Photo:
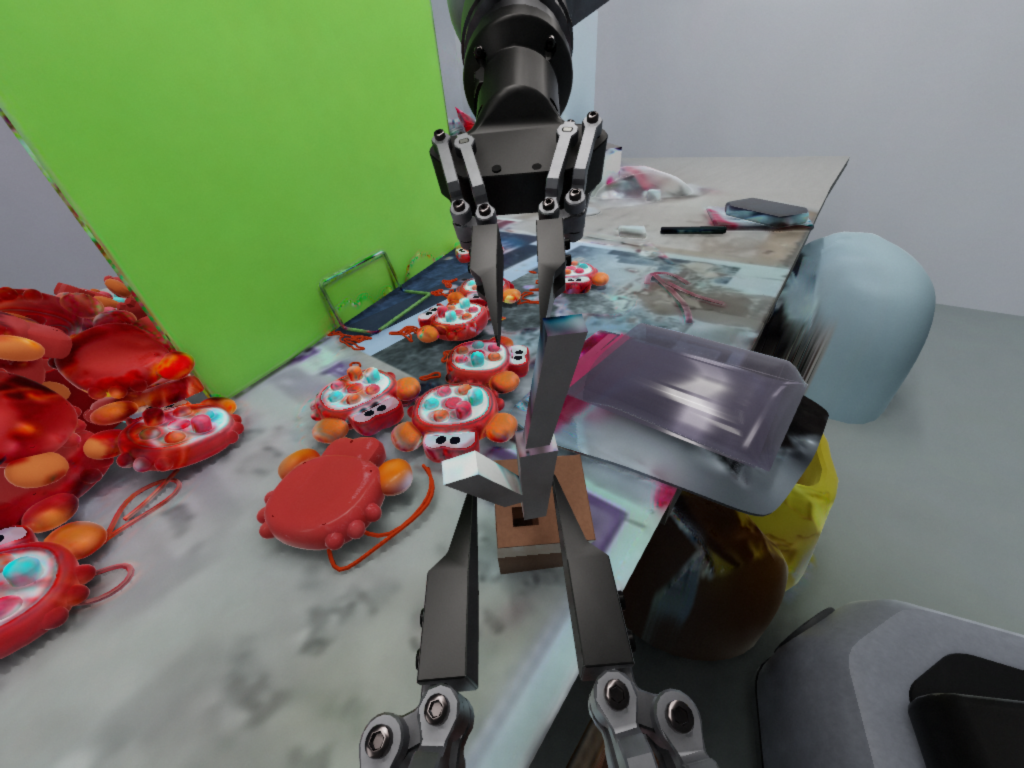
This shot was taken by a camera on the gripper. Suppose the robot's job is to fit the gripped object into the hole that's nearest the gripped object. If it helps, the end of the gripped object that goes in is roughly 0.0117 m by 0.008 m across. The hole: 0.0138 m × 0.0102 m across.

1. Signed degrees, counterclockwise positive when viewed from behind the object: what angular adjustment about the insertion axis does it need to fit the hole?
-5
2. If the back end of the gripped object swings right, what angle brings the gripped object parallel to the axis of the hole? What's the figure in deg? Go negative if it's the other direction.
3
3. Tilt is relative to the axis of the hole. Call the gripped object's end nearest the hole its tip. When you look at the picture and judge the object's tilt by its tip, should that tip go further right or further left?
The tip should go further left.
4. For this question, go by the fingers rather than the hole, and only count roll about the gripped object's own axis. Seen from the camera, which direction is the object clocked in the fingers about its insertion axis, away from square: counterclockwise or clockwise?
counterclockwise
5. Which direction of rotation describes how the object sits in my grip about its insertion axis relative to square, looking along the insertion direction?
Counterclockwise
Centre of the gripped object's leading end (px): x=533, y=509
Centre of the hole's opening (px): x=525, y=516
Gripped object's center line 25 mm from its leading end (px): x=535, y=497
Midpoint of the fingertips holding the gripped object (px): x=513, y=479
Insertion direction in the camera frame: [-0.03, 0.50, 0.86]
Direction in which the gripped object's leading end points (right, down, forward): [0.02, 0.51, 0.86]
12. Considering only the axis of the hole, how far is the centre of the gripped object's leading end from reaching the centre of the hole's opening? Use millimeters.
Unclear when looking along the axis: probably 8 to 31 mm. A side view would settle it.
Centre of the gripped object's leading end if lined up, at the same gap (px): x=527, y=508
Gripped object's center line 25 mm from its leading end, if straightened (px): x=538, y=498
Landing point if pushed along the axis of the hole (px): x=530, y=517
